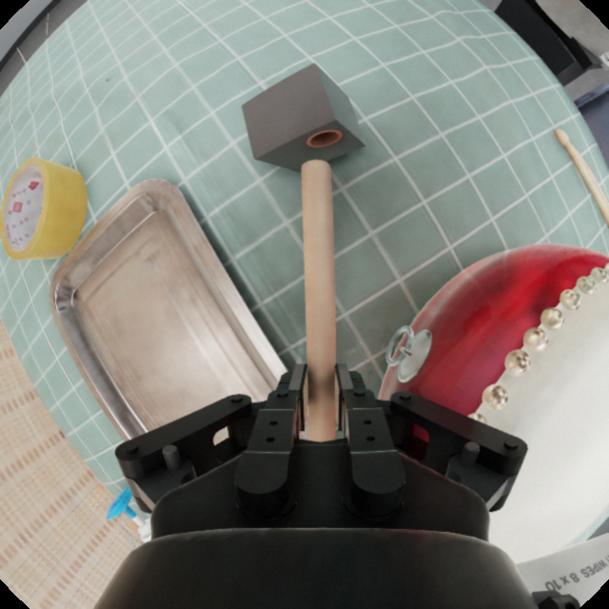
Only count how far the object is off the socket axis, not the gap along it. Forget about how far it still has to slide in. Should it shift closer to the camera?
No

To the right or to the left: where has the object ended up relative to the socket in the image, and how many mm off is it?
To the left, 8.4 mm

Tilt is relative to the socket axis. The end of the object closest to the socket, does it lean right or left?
It leans right.

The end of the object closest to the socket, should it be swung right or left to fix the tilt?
It should be swung left.
